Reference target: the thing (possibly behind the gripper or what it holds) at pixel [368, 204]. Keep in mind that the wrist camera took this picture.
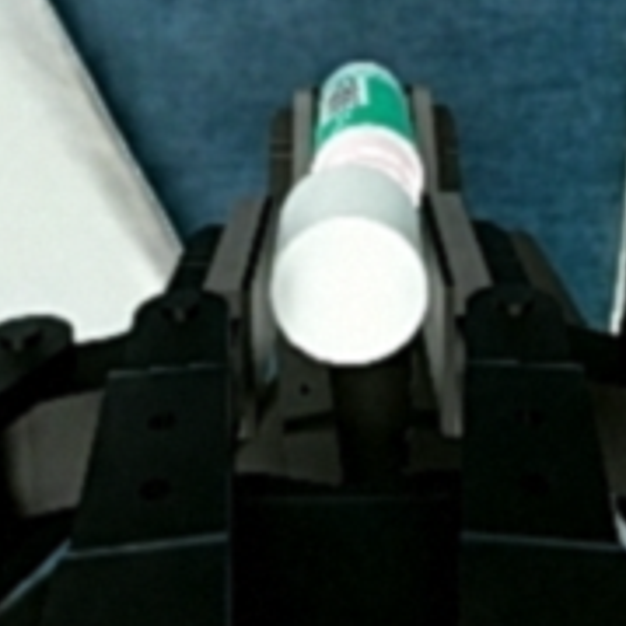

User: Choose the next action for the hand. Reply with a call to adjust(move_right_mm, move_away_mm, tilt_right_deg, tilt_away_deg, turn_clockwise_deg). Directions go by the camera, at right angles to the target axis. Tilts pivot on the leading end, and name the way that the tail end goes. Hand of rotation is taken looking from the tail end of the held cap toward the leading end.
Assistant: adjust(4.1, 4.9, 1, -2, 0)
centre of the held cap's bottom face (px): (349, 229)
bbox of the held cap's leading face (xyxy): [279, 162, 420, 294]
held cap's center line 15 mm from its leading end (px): (349, 266)
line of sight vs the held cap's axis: 24.3 deg
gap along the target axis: 24.5 mm
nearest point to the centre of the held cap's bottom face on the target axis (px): (373, 252)
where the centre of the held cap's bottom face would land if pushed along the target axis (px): (348, 184)
